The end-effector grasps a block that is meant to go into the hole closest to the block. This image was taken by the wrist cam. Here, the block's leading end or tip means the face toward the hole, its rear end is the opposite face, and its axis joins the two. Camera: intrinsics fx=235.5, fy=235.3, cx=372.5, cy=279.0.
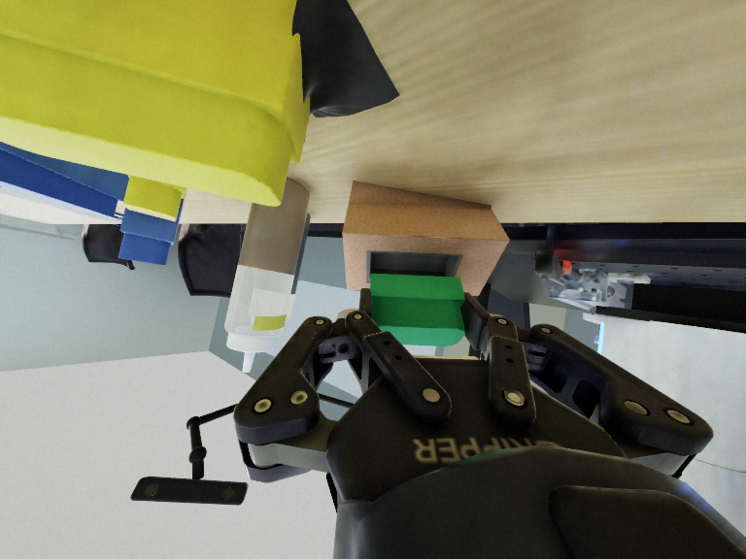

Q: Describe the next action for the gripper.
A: Tilt the block's rear end 6 degrees towards the camera, pivoting on its leading end. Move the block 0.9 mm right and 4.2 mm towards the camera. Then guide it straight in.

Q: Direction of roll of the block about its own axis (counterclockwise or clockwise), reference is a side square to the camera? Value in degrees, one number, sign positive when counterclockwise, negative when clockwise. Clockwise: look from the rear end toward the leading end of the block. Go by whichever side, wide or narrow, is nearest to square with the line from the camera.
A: -12

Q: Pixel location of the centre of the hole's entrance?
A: [411, 270]

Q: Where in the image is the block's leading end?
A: [412, 288]

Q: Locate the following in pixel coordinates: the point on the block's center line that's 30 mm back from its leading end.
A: [415, 324]

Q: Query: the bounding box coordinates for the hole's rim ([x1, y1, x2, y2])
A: [369, 251, 459, 286]

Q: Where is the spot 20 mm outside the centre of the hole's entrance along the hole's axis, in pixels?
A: [413, 289]

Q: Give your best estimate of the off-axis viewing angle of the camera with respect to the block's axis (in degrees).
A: 55 degrees

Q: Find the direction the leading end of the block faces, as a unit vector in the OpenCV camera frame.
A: [0.03, -0.79, 0.61]

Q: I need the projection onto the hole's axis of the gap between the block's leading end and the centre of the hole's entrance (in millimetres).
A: 15.0 mm

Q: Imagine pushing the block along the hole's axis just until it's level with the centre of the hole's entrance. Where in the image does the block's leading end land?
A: [410, 274]
